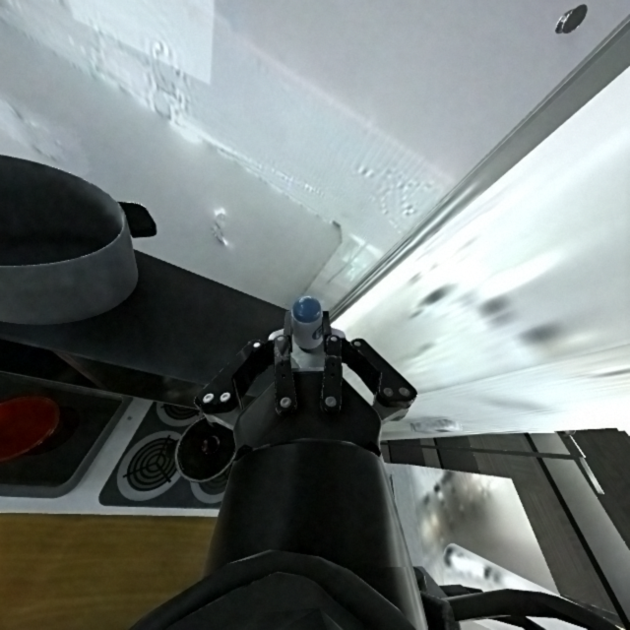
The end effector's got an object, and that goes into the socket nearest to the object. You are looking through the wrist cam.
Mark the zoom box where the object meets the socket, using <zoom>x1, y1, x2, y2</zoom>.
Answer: <zoom>250, 260, 370, 380</zoom>
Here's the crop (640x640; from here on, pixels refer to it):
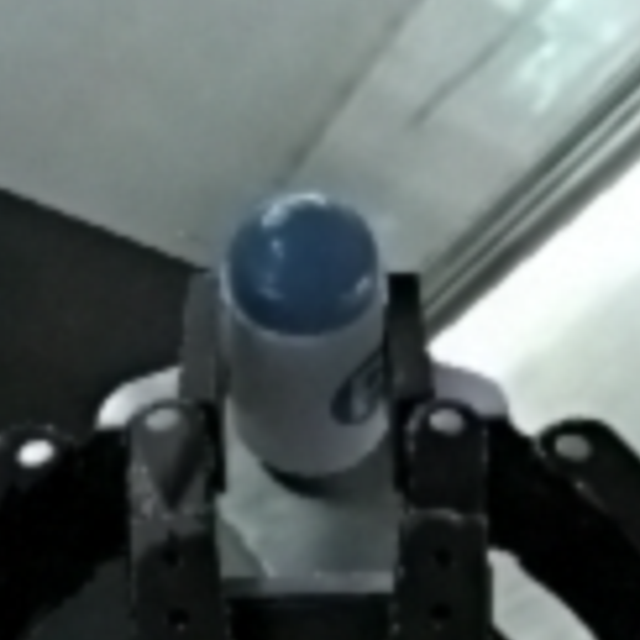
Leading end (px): (310, 407)
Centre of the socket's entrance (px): (333, 431)
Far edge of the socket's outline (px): (333, 368)
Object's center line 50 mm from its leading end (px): (303, 258)
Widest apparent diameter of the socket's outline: 162 px
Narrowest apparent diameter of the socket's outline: 132 px
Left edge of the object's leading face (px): (231, 408)
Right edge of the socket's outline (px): (414, 430)
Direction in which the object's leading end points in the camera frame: [0.00, 0.62, 0.79]
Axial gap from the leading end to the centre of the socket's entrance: 6.3 mm
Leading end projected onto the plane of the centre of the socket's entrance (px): (311, 424)
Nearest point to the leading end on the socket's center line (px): (334, 414)

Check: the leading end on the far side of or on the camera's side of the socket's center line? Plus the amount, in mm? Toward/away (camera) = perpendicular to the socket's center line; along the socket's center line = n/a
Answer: Far side, 1.8 mm

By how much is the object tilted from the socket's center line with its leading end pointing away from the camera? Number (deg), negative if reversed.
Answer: 6

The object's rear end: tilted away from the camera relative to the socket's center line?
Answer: No

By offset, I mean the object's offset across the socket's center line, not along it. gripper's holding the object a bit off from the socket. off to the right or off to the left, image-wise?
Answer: to the left
